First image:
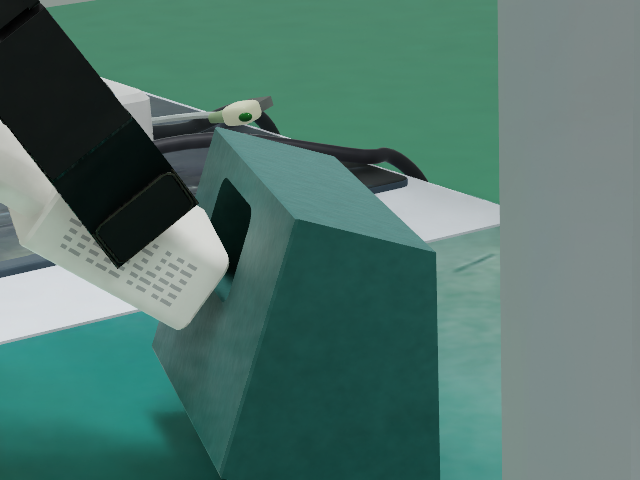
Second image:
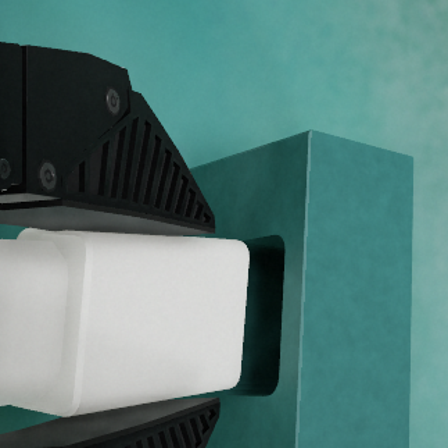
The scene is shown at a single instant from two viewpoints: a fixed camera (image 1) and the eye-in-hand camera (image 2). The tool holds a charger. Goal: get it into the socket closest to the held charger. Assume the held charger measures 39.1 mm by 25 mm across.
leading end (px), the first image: (193, 270)
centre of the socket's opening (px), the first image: (224, 238)
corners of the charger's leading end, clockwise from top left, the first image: (204, 205), (235, 264), (181, 337), (154, 275)
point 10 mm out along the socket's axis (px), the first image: (189, 230)
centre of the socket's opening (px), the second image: (251, 315)
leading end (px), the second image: (211, 311)
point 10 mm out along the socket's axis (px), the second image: (218, 313)
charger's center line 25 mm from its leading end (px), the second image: (140, 314)
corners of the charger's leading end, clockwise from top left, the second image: (182, 236), (253, 240), (242, 390), (171, 378)
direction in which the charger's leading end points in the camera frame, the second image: [0.45, 0.08, 0.89]
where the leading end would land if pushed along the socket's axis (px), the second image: (229, 312)
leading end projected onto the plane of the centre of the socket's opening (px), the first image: (212, 274)
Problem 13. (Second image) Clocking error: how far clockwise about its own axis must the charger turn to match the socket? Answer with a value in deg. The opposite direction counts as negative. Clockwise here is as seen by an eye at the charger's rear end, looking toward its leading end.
-8
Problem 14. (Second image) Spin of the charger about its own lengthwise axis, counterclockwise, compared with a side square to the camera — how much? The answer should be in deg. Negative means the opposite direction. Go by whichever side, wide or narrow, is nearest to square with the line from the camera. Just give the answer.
-7
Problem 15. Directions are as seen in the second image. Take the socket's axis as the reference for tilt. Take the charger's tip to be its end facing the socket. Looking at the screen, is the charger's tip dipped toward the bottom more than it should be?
No
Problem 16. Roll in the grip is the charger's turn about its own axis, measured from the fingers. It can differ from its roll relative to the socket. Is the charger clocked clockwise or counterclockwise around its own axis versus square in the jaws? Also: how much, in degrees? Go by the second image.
8 degrees clockwise
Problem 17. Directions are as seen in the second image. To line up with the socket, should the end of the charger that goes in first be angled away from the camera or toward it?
toward
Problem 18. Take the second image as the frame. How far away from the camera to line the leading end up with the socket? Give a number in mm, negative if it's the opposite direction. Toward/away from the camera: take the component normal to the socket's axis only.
-11
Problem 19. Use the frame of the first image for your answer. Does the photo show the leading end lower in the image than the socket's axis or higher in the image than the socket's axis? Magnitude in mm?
10 mm lower
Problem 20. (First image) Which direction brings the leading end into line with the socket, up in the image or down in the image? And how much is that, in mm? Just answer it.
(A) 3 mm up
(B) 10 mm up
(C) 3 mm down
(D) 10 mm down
B
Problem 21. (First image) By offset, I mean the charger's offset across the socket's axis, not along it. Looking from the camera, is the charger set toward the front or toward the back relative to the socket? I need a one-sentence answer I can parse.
It is set toward the back.
